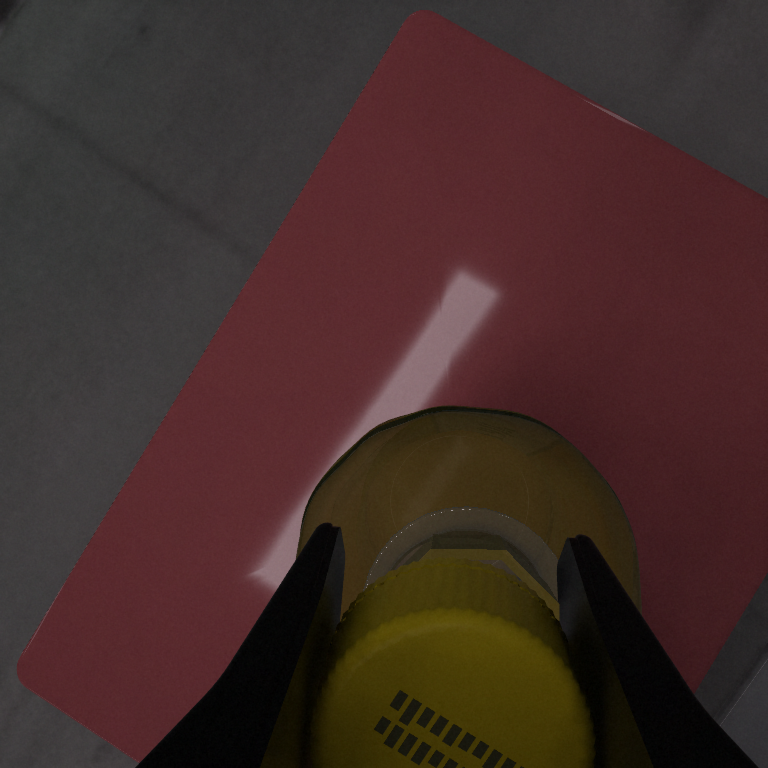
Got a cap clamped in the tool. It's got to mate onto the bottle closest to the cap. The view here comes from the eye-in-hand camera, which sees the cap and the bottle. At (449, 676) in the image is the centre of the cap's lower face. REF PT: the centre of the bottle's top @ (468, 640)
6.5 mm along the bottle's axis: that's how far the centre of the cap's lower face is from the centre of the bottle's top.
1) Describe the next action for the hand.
Tilt the cap's rear end 8° up in the image, pivoting on its leading end. Move the cap 3 mm right and 3 mm up in the image. Then slide it straight on.
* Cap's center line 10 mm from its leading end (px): (450, 712)
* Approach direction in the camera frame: [0.08, 0.05, 1.00]
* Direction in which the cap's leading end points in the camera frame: [0.06, -0.10, 0.99]
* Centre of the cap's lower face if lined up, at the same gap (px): (469, 652)
